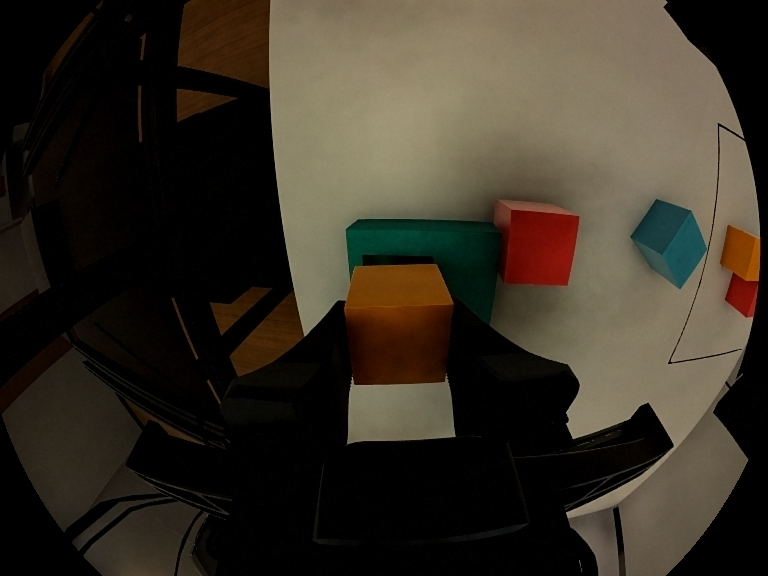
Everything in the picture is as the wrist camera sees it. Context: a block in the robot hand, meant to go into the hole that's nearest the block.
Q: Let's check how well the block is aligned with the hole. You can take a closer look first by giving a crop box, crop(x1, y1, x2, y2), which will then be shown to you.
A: crop(320, 180, 500, 360)
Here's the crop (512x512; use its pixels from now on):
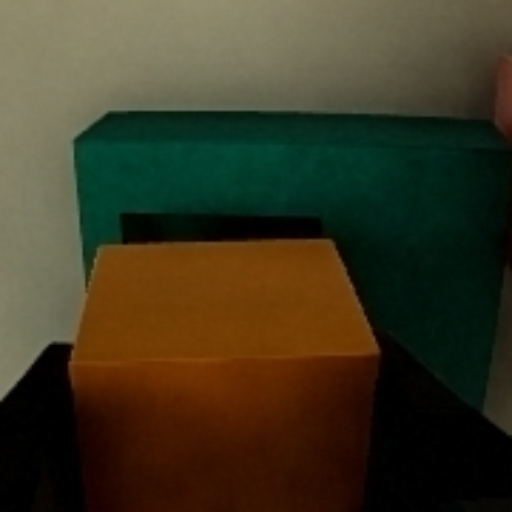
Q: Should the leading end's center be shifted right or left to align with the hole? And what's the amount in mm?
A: left, 1.3 mm
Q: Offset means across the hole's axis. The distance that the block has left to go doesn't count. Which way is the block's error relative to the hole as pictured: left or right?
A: Right
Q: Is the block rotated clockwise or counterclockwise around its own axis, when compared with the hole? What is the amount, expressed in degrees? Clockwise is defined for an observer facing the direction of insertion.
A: 0 degrees
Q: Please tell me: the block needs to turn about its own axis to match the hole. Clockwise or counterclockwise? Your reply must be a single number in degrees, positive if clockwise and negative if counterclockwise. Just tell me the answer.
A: 0
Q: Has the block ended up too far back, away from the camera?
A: No
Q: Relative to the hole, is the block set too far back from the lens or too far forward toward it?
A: Too far forward toward the lens, 4.5 mm.
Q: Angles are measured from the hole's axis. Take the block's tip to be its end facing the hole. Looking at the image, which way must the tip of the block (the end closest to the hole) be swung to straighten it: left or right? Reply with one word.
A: right
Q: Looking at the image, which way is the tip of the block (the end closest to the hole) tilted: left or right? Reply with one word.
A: left
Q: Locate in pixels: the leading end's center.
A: [218, 343]
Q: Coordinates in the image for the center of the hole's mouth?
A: [221, 307]
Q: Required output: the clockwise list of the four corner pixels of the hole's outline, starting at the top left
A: [119, 212], [323, 217], [315, 394], [132, 384]
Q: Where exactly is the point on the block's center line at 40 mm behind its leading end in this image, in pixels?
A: [226, 483]
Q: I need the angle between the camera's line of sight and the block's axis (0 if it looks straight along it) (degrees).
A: 29 degrees
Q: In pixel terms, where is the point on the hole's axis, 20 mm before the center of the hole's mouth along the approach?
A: [207, 353]
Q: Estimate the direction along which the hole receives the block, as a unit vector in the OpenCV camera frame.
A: [0.17, -0.43, 0.89]
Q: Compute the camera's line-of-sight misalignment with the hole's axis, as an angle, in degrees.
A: 27 degrees
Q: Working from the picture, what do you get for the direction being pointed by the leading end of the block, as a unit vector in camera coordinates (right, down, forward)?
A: [0.01, -0.45, 0.90]
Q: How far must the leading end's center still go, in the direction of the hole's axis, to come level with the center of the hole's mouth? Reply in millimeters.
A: 23.1 mm
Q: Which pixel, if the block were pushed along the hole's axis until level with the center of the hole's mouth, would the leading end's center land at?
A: [233, 290]
